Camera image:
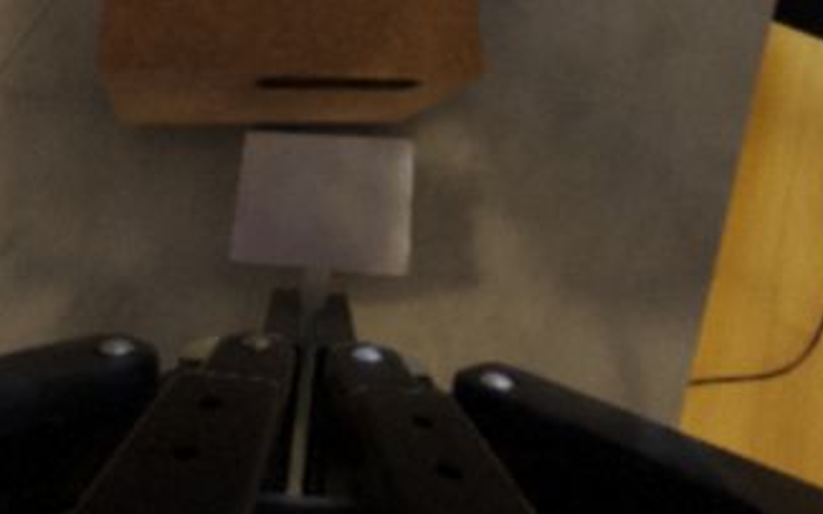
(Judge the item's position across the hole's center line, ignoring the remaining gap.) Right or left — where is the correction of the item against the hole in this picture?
Right

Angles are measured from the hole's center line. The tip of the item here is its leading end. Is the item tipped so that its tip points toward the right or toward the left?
Its tip points toward the right.
